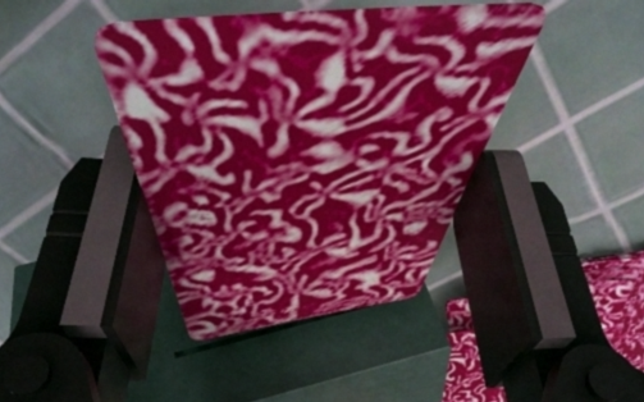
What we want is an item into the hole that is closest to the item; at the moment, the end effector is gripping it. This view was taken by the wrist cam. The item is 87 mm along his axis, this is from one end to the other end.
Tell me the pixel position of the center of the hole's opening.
[281, 326]

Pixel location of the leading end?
[309, 317]

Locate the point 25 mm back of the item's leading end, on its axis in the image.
[314, 267]

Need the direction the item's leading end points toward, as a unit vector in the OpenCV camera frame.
[-0.12, 0.51, 0.85]

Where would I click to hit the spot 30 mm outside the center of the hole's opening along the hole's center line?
[260, 264]

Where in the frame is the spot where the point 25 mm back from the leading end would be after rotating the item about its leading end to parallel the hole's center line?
[294, 260]

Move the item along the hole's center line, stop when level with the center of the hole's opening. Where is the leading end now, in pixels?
[315, 339]

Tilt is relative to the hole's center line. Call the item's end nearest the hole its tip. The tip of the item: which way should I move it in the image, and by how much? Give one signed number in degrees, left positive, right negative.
-8°

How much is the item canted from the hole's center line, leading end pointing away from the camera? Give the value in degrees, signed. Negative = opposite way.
+6

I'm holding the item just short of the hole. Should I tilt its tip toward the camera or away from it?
Toward the camera.

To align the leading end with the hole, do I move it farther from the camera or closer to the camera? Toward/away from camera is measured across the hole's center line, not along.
Farther

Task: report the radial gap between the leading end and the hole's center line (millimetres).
10.0
